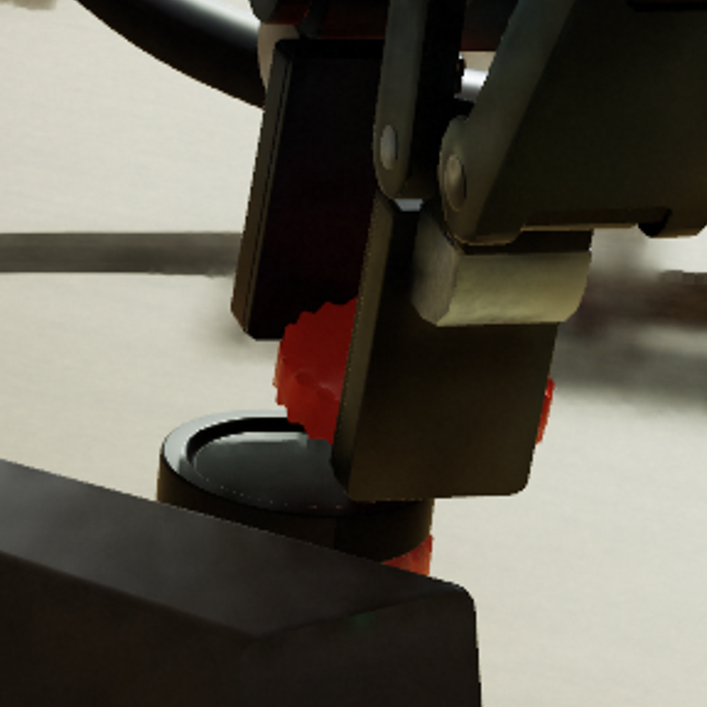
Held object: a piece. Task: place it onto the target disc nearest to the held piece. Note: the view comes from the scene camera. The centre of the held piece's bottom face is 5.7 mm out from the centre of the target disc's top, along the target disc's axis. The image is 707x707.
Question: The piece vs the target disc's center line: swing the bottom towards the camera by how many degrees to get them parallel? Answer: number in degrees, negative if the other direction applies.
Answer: 6
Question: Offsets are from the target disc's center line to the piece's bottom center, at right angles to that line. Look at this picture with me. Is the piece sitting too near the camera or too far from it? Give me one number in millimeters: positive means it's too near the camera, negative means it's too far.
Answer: -5.5 mm
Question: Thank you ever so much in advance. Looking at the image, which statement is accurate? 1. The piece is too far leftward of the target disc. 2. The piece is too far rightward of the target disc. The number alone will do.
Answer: 2
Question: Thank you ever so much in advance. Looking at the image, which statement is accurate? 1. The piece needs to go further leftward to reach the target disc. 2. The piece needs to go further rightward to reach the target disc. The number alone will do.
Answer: 1
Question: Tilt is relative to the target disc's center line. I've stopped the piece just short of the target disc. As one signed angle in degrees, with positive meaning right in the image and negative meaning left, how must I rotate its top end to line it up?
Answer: -3°
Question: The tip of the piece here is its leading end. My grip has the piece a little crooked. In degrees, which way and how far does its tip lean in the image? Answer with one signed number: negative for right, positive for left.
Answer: 3°
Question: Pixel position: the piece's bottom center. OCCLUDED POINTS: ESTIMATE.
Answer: [409, 409]
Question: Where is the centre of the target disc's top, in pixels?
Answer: [299, 460]
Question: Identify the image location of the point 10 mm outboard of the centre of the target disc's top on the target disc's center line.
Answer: [308, 380]
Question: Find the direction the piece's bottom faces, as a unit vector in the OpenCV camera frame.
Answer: [-0.15, 0.85, 0.50]
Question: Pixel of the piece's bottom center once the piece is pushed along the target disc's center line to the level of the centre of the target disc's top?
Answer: [403, 454]
